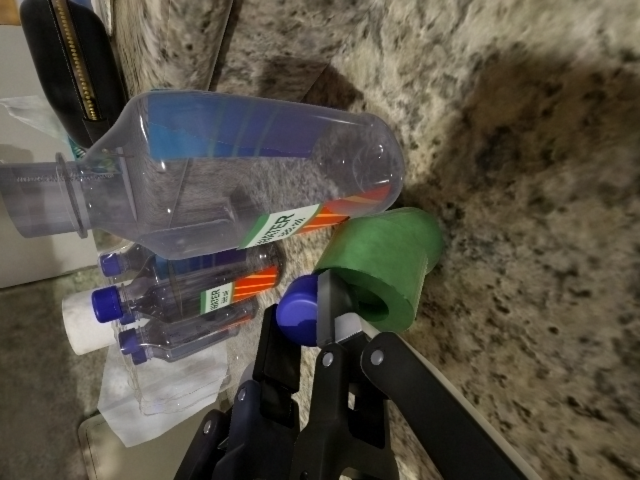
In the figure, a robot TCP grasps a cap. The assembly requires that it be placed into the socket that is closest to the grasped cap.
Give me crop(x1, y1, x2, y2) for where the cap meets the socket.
crop(210, 170, 420, 380)
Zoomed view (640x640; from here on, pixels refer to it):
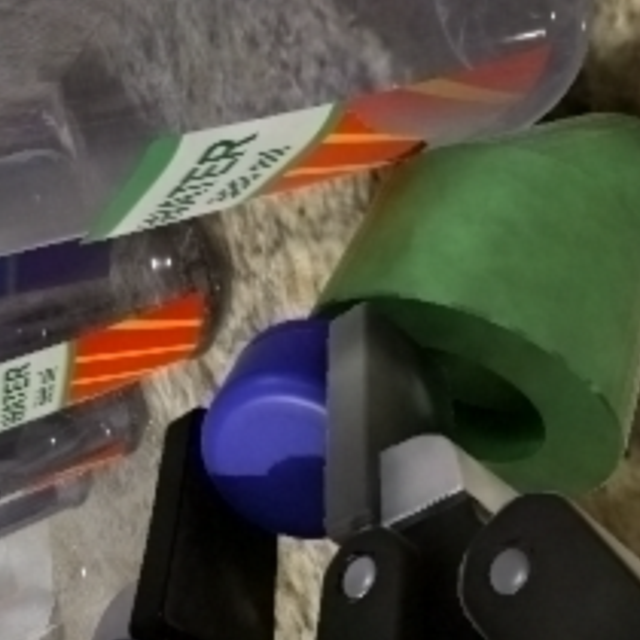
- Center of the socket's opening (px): (449, 406)
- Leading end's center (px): (320, 398)
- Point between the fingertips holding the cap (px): (306, 392)
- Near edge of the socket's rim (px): (476, 362)
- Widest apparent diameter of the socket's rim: 196 px
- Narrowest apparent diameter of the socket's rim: 94 px
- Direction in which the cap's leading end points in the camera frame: [0.23, -0.36, 0.91]
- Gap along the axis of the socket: 9.5 mm
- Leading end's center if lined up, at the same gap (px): (431, 454)
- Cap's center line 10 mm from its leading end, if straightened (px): (294, 449)
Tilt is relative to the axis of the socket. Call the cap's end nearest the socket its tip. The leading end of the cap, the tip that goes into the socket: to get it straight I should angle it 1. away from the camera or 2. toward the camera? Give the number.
2
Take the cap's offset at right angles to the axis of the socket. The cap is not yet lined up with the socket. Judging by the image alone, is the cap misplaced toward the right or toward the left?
Toward the left
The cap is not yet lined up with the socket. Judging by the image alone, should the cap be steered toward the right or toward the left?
Toward the right
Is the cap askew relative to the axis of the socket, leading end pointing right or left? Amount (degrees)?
3.9° left
